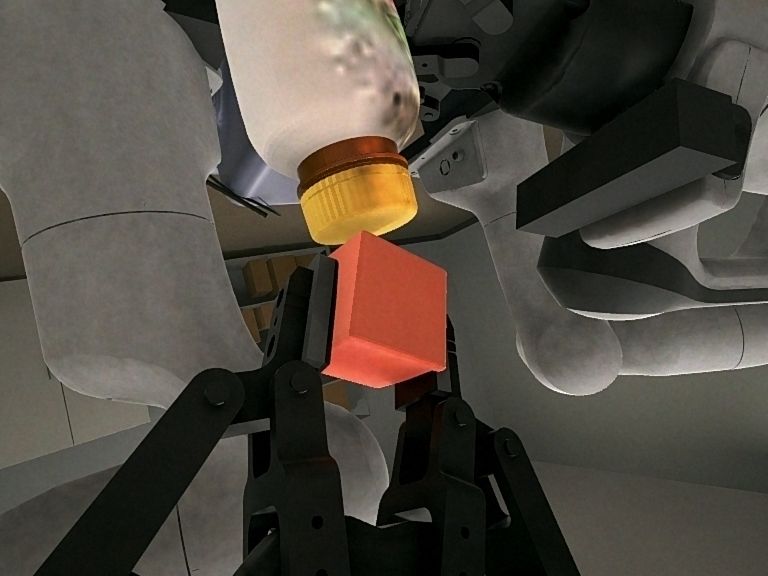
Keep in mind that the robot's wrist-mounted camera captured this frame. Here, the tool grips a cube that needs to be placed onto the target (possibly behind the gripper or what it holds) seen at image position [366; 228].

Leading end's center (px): [375, 270]
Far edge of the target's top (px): [369, 239]
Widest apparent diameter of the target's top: 107 px
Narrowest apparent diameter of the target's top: 25 px
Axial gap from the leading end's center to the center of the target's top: 15.1 mm
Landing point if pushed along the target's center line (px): [364, 229]

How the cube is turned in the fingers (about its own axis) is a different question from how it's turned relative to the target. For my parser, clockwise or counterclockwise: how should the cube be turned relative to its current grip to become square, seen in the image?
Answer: counterclockwise

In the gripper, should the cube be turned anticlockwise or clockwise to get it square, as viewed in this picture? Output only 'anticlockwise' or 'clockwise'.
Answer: anticlockwise

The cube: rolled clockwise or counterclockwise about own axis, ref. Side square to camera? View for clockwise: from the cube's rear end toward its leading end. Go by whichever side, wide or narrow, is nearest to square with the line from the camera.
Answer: Clockwise

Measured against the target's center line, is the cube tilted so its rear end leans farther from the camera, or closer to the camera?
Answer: Closer

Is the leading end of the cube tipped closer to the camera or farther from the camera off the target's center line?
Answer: Farther
